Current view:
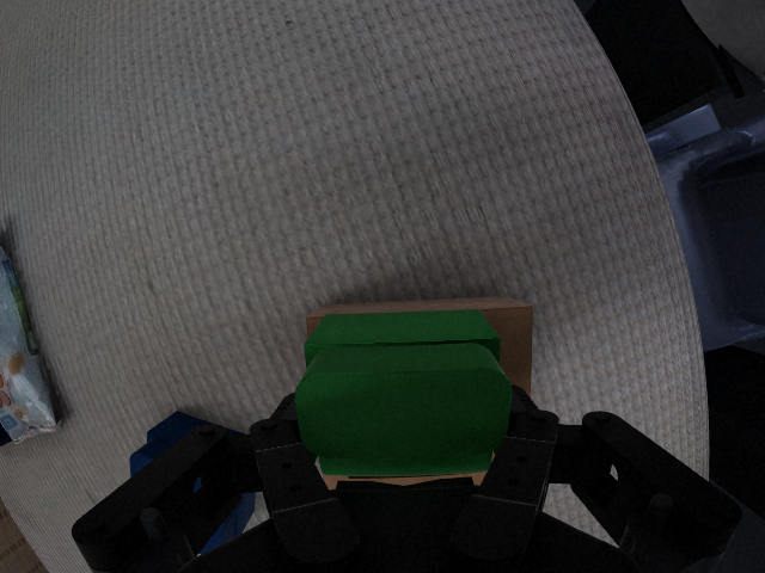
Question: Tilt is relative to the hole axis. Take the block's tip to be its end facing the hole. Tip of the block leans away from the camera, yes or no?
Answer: No
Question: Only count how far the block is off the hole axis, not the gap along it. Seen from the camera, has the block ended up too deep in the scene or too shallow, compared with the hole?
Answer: Too shallow
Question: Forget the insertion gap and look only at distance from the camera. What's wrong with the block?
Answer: Too close to the camera.
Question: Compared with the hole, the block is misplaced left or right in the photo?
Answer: Left
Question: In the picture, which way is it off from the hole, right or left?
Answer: left
